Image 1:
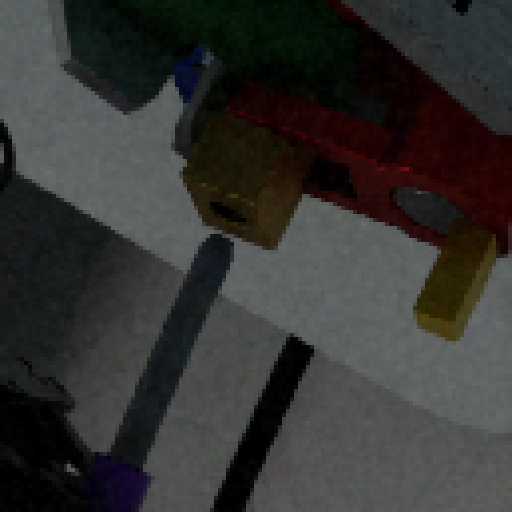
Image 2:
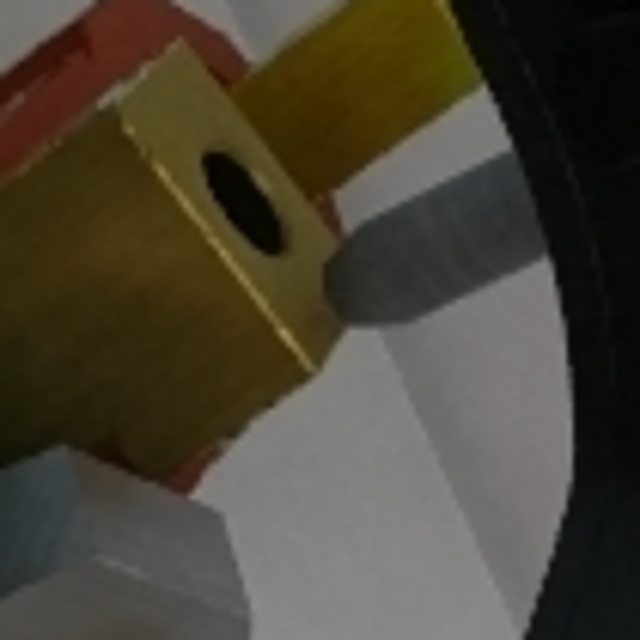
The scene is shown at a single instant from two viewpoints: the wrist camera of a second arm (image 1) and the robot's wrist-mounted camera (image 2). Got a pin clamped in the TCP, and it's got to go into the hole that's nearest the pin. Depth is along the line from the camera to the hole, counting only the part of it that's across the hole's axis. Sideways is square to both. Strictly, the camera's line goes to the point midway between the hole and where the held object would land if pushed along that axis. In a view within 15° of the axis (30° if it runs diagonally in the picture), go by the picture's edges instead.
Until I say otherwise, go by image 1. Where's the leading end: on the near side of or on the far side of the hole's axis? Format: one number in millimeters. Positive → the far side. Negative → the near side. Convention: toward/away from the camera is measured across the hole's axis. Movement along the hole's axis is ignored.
9
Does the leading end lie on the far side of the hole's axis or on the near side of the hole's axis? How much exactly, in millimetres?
far side, 9 mm
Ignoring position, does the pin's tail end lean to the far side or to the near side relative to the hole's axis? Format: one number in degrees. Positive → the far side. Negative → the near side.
9
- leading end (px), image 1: (223, 237)
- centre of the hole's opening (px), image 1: (227, 214)
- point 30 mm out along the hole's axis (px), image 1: (163, 342)
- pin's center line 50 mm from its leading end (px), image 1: (128, 454)
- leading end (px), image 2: (337, 296)
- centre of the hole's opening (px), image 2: (247, 201)
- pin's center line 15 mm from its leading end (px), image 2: (517, 208)
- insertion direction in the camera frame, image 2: [-0.79, 0.58, 0.21]
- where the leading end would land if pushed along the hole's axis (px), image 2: (317, 310)
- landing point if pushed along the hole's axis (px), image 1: (227, 230)
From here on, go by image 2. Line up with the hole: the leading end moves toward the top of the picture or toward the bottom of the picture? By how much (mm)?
up, 9 mm
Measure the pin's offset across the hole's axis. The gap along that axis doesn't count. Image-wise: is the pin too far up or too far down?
Too far down
